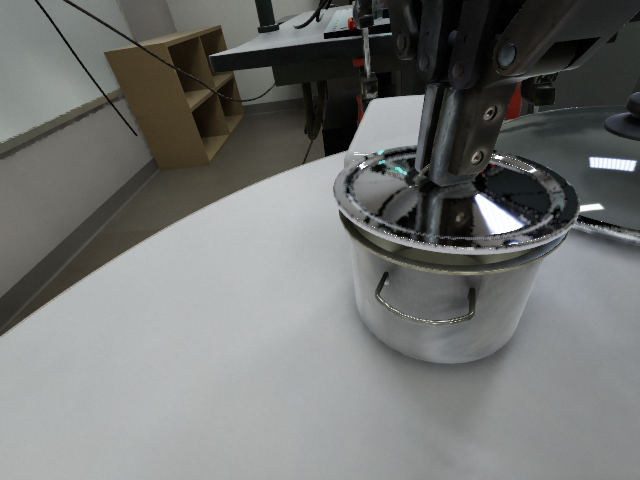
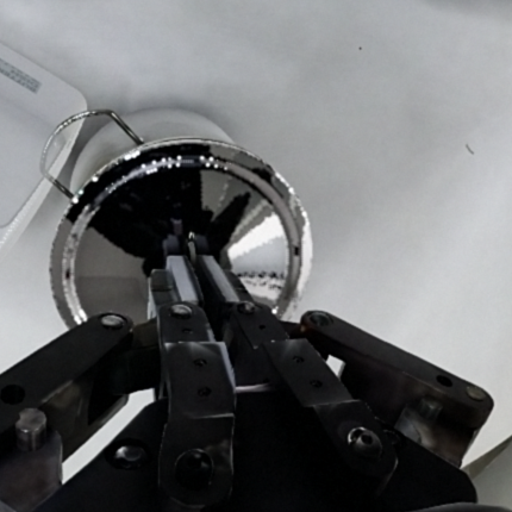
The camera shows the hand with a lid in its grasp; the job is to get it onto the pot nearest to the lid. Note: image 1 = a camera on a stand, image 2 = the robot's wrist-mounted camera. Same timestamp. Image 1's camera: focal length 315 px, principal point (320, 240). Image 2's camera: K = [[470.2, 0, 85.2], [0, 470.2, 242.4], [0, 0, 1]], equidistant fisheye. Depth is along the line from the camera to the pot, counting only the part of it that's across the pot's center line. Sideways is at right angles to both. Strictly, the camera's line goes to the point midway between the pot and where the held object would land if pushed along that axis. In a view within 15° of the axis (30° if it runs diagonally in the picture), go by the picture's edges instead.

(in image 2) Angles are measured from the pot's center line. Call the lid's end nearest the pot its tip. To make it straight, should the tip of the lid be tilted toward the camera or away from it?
The tip should be tilted 4° toward the camera.

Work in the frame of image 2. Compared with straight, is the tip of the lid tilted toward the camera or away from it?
The tip is tilted 4° away from the camera.

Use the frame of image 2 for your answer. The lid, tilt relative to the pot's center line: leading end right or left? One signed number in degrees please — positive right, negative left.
0
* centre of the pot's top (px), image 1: (443, 198)
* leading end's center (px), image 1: (443, 187)
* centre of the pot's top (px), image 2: (182, 262)
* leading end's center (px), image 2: (184, 272)
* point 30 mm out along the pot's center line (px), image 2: (197, 310)
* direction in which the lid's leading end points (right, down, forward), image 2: [0.04, -0.42, 0.91]
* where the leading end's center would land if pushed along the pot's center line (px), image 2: (182, 264)
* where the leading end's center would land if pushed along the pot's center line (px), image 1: (441, 198)

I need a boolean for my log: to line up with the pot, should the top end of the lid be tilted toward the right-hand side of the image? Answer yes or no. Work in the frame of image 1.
no

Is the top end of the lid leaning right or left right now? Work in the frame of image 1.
Right
